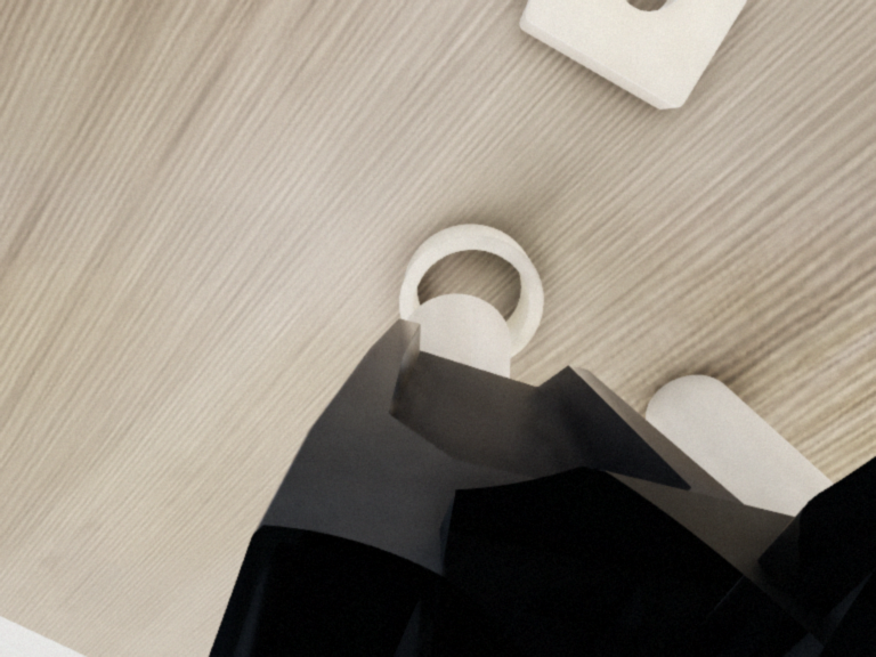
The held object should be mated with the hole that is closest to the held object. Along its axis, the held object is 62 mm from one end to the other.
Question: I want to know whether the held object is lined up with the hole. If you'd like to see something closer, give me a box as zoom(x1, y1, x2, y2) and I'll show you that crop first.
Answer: zoom(280, 220, 540, 480)
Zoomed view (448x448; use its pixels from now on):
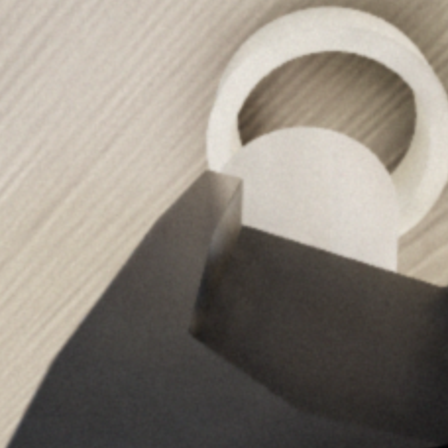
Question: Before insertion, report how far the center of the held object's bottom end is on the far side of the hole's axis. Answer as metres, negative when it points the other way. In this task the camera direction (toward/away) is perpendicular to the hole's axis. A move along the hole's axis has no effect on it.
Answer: -0.0030
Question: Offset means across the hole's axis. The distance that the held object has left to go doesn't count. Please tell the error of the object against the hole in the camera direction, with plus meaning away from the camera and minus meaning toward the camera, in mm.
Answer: -3.0 mm
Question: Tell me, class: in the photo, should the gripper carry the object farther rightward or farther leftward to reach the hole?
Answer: It should carry it farther rightward.
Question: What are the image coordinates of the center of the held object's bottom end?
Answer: [302, 215]
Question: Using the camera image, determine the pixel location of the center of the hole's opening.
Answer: [330, 149]
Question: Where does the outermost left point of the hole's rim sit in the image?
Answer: [231, 159]
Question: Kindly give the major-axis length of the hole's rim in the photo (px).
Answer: 199 px
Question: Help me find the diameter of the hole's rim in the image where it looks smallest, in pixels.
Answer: 185 px
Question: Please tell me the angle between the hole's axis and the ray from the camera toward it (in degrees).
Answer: 21 deg
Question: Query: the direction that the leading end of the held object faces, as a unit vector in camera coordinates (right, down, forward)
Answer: [0.00, -0.39, 0.92]
